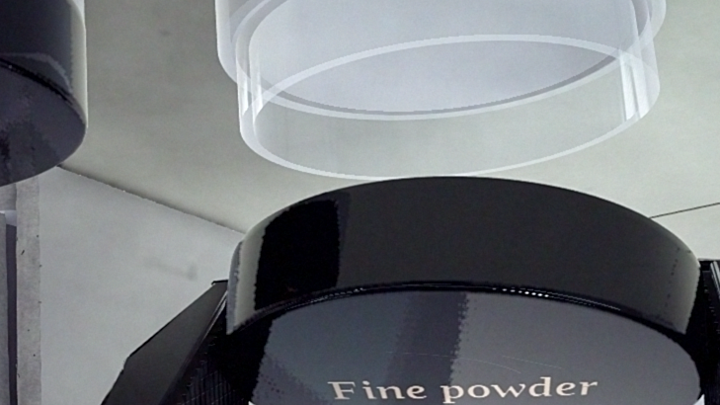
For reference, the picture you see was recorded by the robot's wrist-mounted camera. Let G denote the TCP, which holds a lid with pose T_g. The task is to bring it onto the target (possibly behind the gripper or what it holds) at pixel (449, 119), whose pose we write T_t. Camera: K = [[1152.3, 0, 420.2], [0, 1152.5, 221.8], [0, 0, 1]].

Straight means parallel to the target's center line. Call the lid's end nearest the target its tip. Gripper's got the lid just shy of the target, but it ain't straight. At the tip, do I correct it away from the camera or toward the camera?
Toward
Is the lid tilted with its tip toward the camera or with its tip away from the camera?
It's tilted 14° with its tip away from the camera.
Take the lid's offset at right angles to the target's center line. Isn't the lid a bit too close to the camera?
No
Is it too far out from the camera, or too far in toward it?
Too far out from the camera, 1.0 mm.
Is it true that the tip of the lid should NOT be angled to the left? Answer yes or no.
no
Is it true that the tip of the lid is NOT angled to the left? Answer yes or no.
yes
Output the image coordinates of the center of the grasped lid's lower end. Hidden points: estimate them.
x=464, y=289
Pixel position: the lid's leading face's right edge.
x=701, y=292
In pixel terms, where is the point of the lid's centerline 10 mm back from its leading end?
x=461, y=374
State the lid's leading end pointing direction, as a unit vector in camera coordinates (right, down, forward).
[0.05, -0.89, 0.46]
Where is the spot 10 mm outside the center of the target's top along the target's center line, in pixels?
x=458, y=202
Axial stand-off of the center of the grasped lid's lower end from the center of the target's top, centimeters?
1.98 cm
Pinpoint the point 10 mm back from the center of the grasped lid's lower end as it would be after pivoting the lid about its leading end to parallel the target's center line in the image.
x=473, y=378
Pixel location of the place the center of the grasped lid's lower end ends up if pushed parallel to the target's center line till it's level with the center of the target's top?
x=447, y=122
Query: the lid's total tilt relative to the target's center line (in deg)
15
